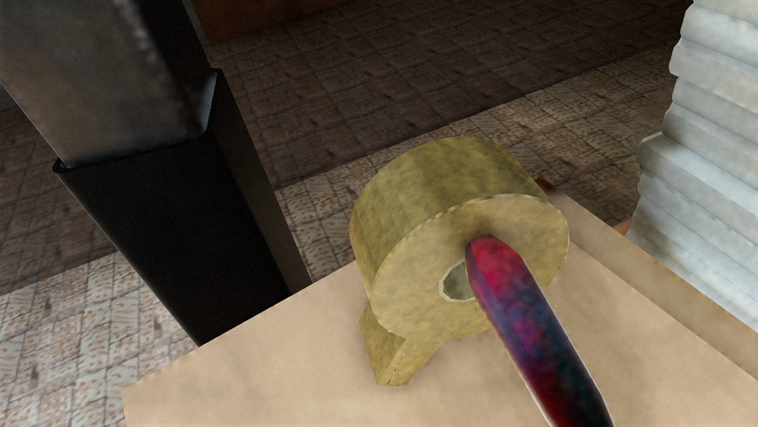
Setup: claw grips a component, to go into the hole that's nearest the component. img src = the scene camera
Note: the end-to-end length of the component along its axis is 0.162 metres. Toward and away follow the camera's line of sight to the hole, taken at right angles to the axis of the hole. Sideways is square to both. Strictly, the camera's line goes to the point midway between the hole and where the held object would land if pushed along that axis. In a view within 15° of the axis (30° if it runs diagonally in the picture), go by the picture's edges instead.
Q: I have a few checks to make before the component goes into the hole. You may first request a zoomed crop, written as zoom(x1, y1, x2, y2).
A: zoom(350, 70, 690, 410)
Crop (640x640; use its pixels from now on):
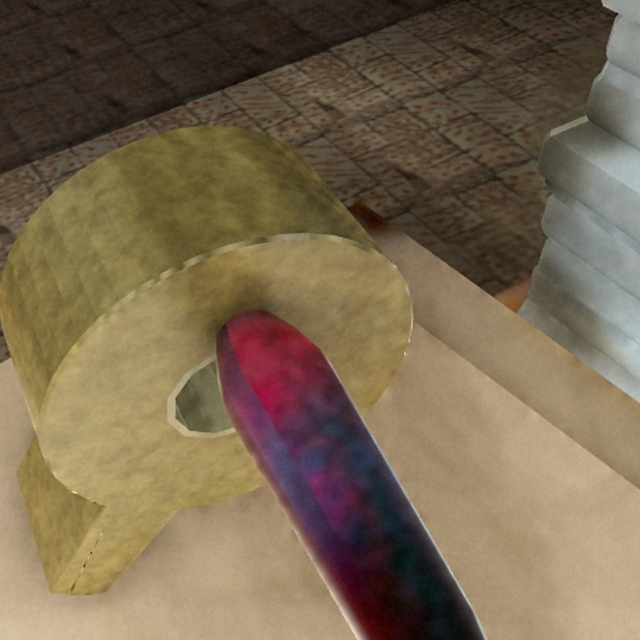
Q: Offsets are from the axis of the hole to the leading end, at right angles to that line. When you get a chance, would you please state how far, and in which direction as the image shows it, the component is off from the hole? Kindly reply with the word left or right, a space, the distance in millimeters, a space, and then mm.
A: right 7 mm
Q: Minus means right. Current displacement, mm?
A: -7 mm
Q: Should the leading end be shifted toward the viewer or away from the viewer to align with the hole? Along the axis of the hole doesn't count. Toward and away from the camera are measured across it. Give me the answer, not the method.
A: away
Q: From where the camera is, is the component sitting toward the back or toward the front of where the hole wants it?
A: front
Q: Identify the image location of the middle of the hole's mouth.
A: (231,392)
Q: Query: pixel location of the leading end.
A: (245,332)
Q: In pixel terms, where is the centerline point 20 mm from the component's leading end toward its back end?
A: (305,434)
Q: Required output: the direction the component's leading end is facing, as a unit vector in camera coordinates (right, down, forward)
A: [-0.26, -0.65, 0.71]
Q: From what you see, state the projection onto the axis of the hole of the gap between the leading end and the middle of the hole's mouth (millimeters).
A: 1
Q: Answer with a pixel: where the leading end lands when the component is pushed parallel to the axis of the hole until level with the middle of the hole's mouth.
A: (242,327)
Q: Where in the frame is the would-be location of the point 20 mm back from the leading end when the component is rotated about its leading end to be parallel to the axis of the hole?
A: (306,432)
